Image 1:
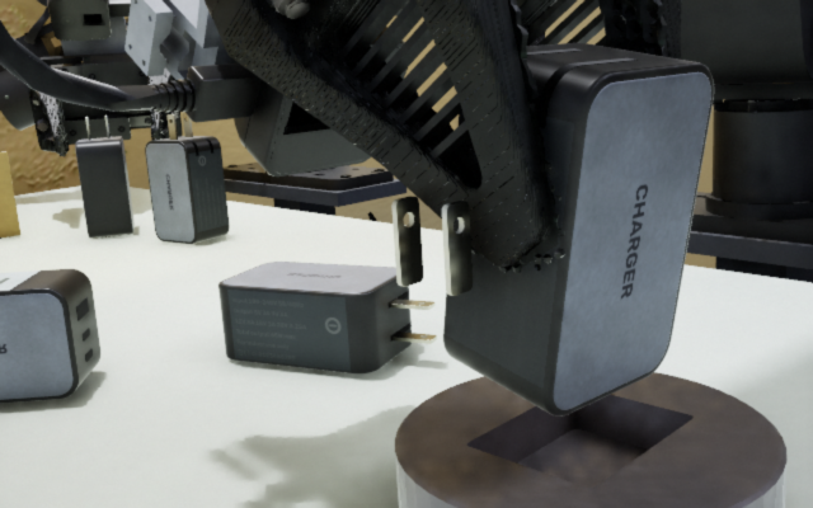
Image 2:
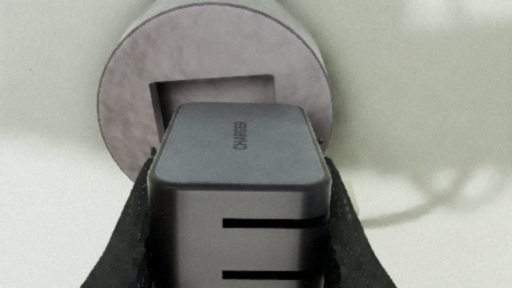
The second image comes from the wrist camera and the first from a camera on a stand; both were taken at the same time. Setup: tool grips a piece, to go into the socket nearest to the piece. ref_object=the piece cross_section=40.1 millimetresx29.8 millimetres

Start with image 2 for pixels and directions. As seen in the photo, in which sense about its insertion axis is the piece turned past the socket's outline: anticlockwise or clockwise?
clockwise
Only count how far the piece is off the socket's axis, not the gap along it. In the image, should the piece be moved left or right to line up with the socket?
Left
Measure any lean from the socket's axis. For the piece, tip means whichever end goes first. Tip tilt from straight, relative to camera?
10° away from the camera.
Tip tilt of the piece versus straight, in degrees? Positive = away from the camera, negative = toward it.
+10°
